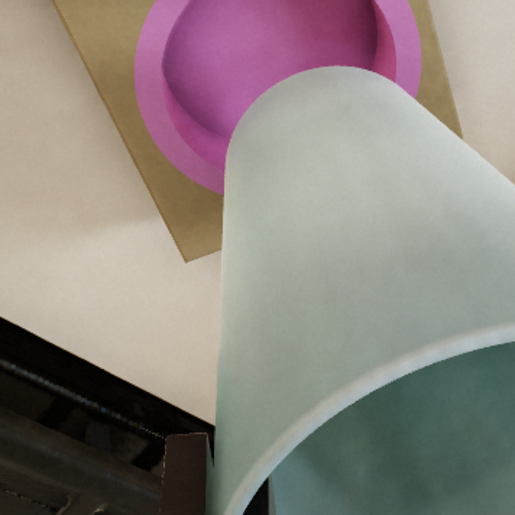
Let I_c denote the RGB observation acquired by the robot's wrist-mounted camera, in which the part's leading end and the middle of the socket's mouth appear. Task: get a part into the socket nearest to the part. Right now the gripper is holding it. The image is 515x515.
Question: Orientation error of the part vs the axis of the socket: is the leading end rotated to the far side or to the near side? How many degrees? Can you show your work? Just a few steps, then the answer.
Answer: Leading end at [326, 160]
50 mm back along its center line: [371, 264]
If it were straight, that would be at [366, 263]
The difference has a component of 2.7 px to the far side
At about 3.55 px/mm, that's 2.7 / 3.55 = 0.8 mm
Its tail end leans asin(0.8 / 50) = 1° that way, so its leading end points to the near side
Final answer: Near side, 1°
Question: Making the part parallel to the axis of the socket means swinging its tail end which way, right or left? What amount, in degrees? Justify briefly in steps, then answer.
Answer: Leading end at [326, 160]
50 mm back along its center line: [371, 264]
If it were straight, that would be at [366, 263]
The difference has a component of 5.2 px right
At about 4.43 px/mm, that's 5.2 / 4.43 = 1.2 mm
Its tail end leans asin(1.2 / 50) = 1° that way, so its leading end points left
Final answer: Left, 1°
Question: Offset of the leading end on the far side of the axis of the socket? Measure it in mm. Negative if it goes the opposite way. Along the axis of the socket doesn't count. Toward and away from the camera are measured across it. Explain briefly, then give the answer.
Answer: Leading end at [326, 160], socket at [280, 78]
Gap along the axis ≈ 25.3 mm
Pushed straight in, it lands at [311, 119]
Its miss has a component of 49.7 px to the far side
Scale that way ≈ 3.18 px/mm
Offset = 49.7 / 3.18 = 15.6 mm
Final answer: 15.6
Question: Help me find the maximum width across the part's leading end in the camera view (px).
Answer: 204 px
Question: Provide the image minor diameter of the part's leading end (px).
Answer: 175 px
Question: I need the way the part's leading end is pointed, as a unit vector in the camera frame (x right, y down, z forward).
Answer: [-0.18, -0.56, 0.81]
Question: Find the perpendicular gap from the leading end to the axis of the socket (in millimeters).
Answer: 16.2 mm
